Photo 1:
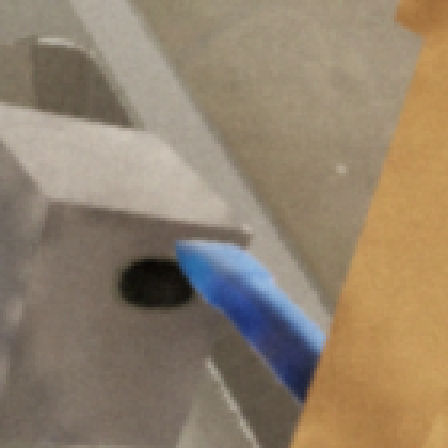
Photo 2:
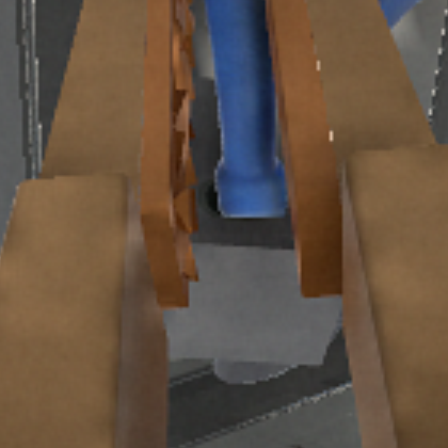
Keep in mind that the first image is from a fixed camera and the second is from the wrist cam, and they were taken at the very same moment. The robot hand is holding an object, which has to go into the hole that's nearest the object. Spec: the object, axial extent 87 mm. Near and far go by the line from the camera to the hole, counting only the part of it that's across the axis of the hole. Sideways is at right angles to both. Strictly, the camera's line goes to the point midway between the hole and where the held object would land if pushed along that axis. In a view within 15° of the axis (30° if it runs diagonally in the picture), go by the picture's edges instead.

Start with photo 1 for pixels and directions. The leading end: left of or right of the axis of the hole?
right
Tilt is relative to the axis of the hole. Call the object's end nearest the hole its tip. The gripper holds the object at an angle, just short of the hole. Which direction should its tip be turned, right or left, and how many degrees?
Right, 1.7 degrees
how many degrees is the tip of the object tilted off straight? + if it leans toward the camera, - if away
+13.0°
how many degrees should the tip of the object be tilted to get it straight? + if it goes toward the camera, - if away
-13.0°
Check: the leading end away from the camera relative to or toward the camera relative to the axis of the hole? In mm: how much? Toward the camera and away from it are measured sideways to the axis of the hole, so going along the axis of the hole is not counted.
5 mm toward
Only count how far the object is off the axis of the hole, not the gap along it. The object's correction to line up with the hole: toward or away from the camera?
Away
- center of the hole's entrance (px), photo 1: (158, 284)
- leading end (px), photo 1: (200, 246)
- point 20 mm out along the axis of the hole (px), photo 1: (233, 374)
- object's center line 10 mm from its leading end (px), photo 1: (253, 300)
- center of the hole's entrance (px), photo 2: (240, 197)
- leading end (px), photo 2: (254, 215)
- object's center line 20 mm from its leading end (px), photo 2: (240, 93)
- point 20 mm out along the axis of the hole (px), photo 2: (261, 97)
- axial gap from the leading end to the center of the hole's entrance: 7 mm
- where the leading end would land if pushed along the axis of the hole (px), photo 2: (247, 249)
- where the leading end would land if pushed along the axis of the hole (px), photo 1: (173, 216)
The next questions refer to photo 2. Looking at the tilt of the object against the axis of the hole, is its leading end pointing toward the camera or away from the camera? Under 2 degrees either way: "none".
toward
